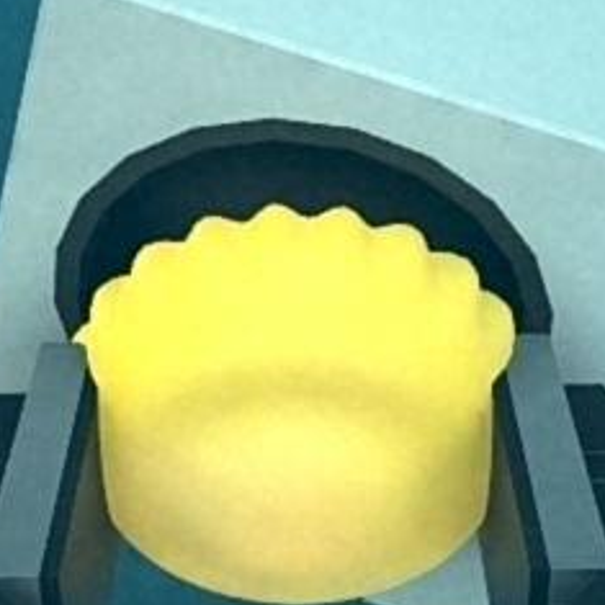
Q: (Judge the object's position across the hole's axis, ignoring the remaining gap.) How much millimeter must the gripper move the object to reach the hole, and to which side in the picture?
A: 0.6 mm to the left
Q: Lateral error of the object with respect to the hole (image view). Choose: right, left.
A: Right
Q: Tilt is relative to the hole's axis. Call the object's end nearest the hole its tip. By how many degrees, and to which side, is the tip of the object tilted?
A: 7° to the left
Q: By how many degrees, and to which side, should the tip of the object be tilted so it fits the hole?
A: 7° to the right
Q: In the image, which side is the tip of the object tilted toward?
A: Left
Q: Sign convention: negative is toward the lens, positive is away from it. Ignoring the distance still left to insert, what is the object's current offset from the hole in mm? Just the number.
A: 1.9
